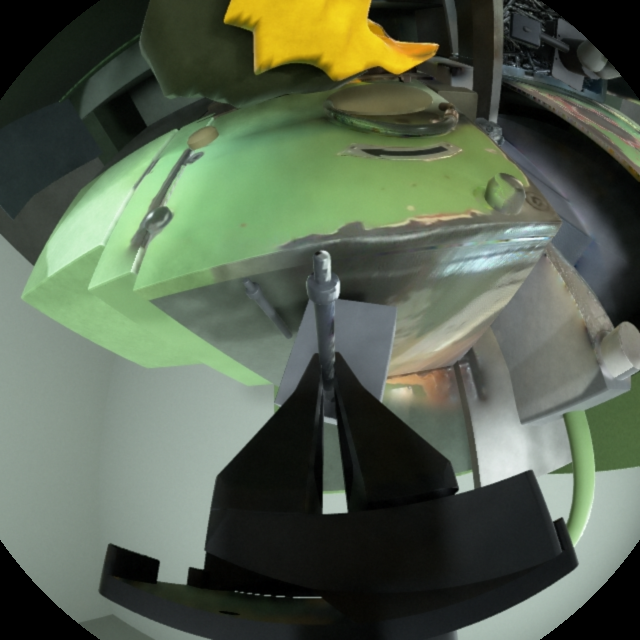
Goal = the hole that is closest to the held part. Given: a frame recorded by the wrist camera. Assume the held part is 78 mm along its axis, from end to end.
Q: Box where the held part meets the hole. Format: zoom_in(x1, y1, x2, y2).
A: zoom_in(260, 340, 360, 440)
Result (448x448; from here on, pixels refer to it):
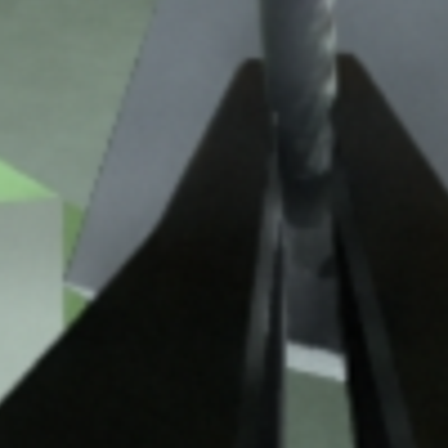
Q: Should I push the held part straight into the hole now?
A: No. Tilt the held part's back end 9° left and 7° toward the bottom of the picture, pivoting on its leading end. Move the held part 2.4 mm toward the bottom of the picture. Then push it straight in.
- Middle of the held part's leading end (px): [305, 206]
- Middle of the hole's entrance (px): [323, 245]
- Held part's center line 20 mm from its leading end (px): [301, 122]
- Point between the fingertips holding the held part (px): [300, 101]
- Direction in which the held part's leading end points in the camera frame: [0.05, 0.60, 0.80]
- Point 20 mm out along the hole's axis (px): [289, 197]
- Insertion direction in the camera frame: [0.21, 0.48, 0.85]
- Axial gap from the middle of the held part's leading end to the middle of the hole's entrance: 8.1 mm
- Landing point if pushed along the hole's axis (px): [318, 224]
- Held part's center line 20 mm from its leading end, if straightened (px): [266, 148]
